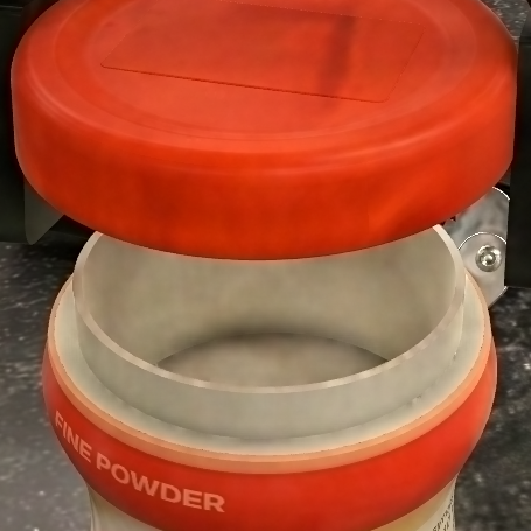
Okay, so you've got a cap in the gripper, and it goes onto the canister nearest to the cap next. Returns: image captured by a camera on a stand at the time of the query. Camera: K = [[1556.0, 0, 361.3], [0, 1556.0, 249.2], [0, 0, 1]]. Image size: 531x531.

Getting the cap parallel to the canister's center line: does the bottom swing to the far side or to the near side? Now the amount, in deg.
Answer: Far side, 1 deg
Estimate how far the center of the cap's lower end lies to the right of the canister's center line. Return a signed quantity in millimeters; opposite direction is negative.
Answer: 0
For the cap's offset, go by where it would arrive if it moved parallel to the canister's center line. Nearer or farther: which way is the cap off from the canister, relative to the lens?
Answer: Nearer
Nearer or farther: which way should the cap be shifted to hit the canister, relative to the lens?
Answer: Farther
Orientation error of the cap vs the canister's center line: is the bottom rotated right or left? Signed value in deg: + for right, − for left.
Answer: 1
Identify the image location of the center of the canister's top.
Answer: (270,268)
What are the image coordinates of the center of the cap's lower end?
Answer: (268,124)
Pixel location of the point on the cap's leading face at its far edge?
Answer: (267,20)
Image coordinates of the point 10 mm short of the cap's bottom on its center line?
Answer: (266,63)
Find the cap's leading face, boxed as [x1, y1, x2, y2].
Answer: [16, 20, 517, 261]
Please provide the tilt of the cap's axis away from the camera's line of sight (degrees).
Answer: 62 deg
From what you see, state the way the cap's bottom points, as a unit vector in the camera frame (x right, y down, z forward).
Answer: [-0.01, 0.84, 0.54]
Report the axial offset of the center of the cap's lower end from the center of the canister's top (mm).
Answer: 31 mm
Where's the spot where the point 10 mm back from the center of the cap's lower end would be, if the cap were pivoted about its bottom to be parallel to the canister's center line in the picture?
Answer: (267,64)
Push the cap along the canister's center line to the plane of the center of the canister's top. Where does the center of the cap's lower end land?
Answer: (270,297)
